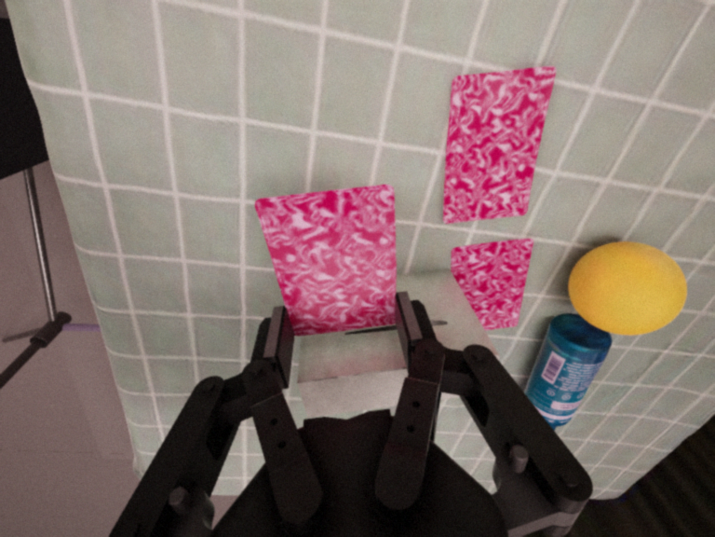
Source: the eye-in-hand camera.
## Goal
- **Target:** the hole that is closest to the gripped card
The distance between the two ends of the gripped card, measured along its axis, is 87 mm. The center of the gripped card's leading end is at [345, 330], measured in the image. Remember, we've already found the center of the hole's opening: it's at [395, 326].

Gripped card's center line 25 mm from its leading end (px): [340, 299]
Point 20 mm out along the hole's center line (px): [394, 301]
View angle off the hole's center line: 46°
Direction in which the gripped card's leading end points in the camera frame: [0.07, 0.75, 0.65]
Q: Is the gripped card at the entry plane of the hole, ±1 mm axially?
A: No
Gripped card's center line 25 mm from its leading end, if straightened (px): [340, 295]
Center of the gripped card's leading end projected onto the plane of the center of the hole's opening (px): [348, 345]
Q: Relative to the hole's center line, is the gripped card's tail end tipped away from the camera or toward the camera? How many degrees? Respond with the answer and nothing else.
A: 7° toward
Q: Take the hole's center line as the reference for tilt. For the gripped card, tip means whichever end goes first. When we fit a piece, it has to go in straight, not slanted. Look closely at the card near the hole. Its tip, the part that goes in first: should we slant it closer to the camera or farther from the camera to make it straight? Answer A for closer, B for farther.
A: A
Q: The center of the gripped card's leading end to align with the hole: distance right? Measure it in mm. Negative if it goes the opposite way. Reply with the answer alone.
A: 29.2
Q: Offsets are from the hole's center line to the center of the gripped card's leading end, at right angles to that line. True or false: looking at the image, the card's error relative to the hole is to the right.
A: False
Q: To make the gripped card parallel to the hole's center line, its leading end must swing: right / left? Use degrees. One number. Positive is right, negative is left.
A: 1
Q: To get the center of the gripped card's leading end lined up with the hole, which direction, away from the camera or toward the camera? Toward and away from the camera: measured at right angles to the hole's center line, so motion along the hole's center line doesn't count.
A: Away
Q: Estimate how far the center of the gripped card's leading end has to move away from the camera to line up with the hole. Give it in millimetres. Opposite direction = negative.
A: 11.6
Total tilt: 7°
